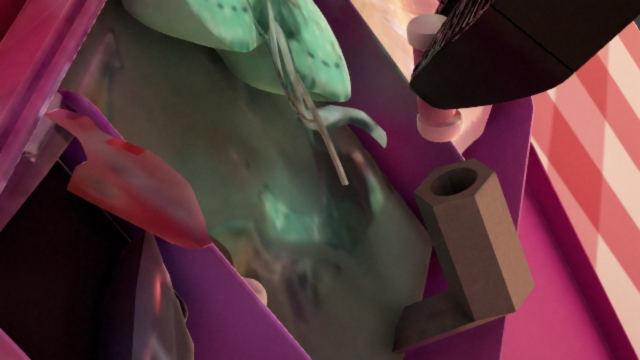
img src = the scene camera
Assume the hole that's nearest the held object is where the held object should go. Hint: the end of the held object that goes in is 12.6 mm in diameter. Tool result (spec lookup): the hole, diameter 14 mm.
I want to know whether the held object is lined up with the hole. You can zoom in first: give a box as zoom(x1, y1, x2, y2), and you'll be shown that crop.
zoom(350, 0, 600, 250)
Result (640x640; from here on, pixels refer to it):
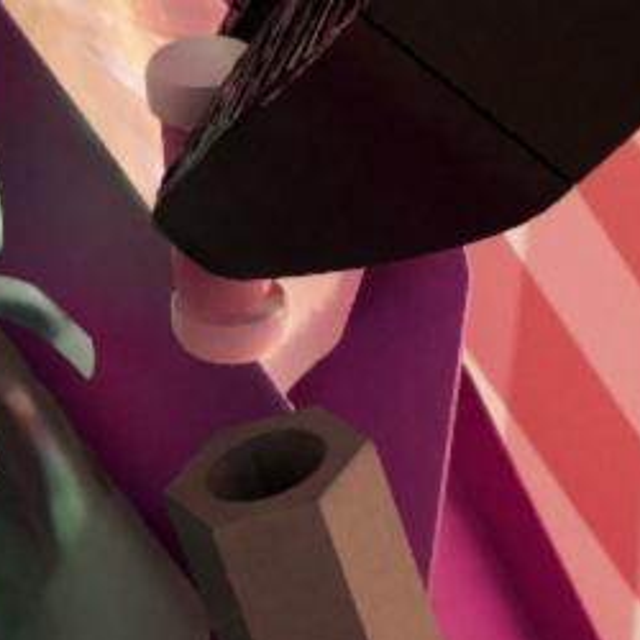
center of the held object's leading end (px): (232, 336)
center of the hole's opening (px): (265, 465)
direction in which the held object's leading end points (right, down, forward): [0.08, 0.83, 0.55]
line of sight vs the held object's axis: 58.0 deg
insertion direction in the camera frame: [0.34, 0.82, 0.47]
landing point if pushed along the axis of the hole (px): (279, 465)

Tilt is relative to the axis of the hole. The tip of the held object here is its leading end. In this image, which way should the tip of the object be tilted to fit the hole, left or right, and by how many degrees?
Right, 14.6 degrees

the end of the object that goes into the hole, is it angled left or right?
left

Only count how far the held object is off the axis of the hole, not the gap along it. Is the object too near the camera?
Yes

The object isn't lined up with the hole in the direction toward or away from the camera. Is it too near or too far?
Too near

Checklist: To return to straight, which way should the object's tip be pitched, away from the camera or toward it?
The tip should be pitched 5.5° toward the camera.

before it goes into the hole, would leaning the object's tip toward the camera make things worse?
no

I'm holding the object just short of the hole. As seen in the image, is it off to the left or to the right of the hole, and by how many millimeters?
To the right, 1 mm

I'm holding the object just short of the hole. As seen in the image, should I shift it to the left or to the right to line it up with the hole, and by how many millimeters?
To the left, 1 mm
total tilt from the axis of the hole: 15.6 deg
